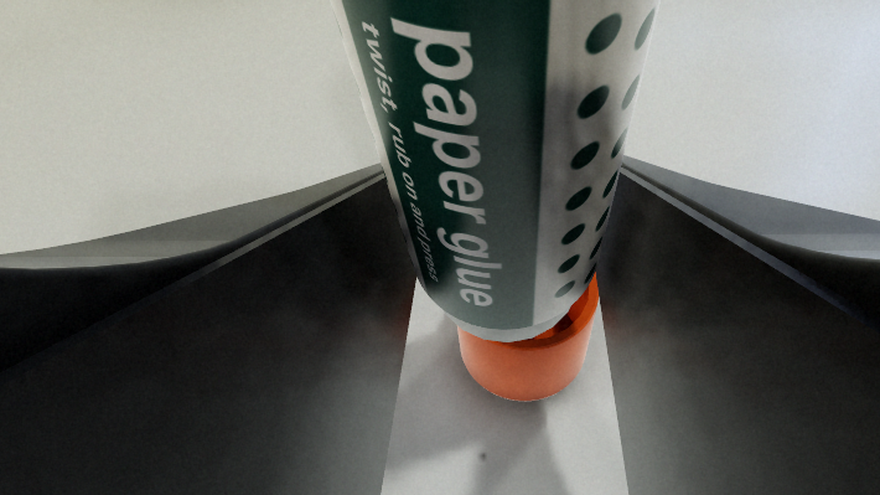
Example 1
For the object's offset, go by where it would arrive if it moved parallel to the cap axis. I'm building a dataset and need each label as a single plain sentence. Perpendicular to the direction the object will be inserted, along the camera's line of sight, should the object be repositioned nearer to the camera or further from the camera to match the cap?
It should be repositioned further from the camera.
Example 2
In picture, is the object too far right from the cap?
No
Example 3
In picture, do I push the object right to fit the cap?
Yes
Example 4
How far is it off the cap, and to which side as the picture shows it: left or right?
3.5 mm to the left
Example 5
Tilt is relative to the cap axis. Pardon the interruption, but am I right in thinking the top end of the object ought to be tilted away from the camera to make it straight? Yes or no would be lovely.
Yes
